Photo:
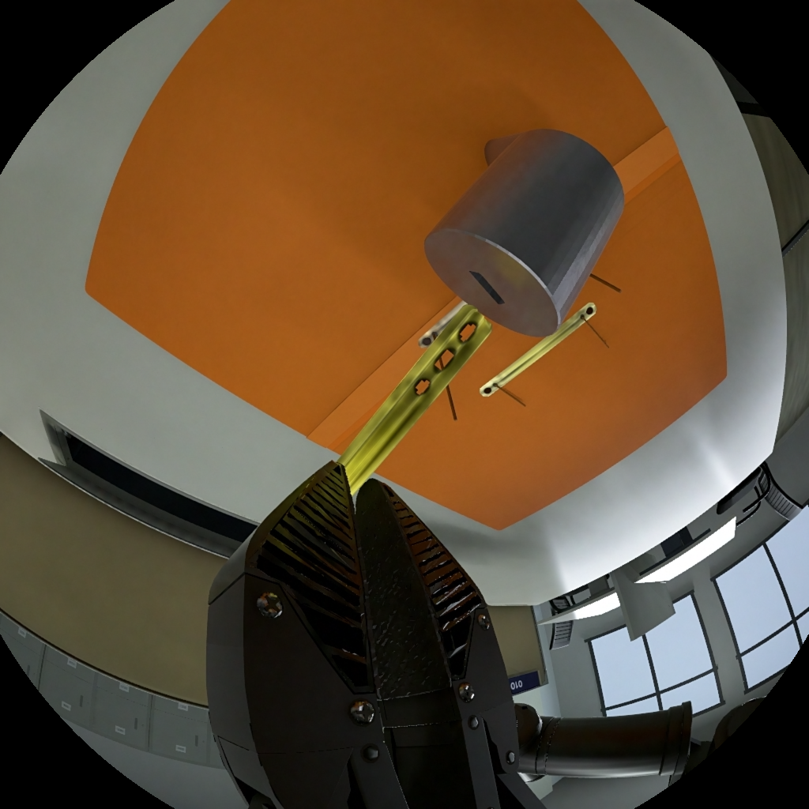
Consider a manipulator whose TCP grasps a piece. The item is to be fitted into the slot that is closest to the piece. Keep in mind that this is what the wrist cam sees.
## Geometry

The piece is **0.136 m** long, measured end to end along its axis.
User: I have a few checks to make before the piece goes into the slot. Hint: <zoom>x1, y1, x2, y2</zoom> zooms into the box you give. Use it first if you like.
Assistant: <zoom>360, 220, 580, 440</zoom>
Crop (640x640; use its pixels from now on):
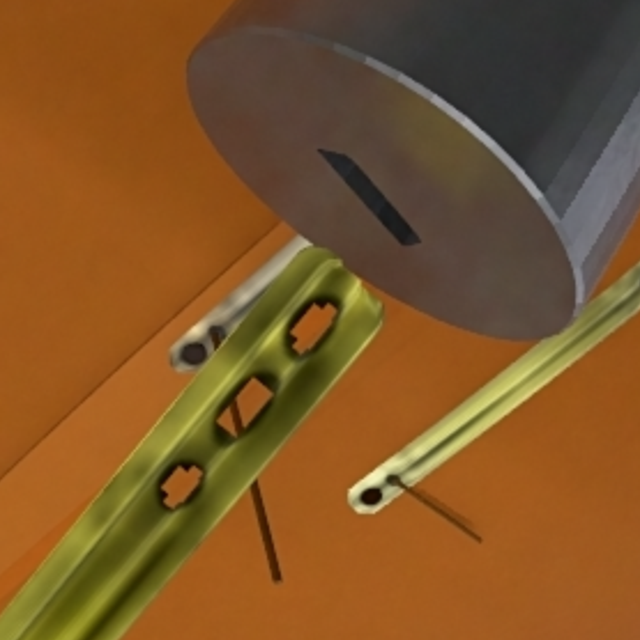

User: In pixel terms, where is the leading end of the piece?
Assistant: [356, 278]

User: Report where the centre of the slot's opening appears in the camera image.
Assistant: [373, 199]

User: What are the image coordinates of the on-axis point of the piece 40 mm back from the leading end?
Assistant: [113, 569]

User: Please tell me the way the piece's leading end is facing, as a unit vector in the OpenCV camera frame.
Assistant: [0.63, -0.76, -0.18]

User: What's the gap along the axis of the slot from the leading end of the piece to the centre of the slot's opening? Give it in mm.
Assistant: 11 mm

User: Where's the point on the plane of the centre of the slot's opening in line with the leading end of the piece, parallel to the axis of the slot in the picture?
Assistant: [408, 204]

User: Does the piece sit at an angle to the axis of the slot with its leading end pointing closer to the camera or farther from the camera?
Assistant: Closer

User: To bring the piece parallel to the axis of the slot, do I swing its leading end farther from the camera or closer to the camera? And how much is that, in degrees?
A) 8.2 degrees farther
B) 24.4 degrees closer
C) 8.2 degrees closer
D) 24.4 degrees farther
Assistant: A

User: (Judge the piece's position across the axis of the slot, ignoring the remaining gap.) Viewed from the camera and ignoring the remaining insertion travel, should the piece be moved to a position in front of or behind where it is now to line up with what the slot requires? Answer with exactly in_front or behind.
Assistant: behind

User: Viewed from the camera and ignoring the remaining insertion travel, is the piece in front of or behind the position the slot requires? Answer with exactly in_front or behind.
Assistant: in_front

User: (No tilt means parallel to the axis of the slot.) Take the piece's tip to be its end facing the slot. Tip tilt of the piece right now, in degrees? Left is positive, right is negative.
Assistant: -4.1°

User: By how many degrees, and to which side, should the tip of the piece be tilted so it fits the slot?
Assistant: 4.1° to the left

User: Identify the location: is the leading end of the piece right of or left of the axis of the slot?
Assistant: Right

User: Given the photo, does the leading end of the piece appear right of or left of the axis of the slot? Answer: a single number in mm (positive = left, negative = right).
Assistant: -3
